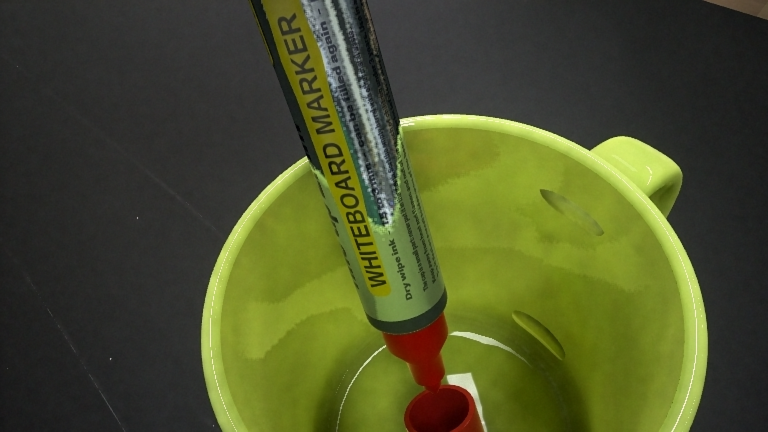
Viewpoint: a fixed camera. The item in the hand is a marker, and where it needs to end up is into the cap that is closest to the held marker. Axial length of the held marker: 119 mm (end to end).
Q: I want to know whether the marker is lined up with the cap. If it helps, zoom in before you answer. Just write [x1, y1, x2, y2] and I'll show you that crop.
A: [350, 242, 540, 432]
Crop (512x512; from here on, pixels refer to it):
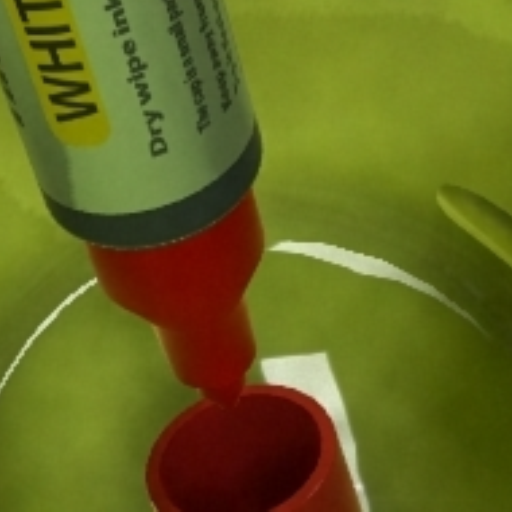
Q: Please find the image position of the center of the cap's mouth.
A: [239, 454]
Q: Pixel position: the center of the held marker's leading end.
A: [229, 405]
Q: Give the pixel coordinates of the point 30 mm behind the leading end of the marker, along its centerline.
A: [144, 141]
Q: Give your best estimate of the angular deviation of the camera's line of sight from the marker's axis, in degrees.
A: 43.5°
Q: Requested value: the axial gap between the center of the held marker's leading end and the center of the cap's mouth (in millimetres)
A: 6.8 mm
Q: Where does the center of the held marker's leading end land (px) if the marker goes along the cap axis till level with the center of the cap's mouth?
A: [250, 462]
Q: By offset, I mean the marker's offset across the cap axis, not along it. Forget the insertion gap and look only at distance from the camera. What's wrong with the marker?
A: Too close to the camera.
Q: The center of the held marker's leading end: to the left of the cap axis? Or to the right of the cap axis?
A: right
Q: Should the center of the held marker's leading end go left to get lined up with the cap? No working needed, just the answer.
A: yes
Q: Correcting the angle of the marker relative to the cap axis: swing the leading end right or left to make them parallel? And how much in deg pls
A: right, 1.8°
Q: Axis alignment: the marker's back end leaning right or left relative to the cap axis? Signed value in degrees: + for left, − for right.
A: -1.8
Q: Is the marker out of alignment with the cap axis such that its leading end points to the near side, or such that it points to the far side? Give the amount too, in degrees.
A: far side, 6.1°
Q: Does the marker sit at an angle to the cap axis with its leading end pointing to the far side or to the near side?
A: far side
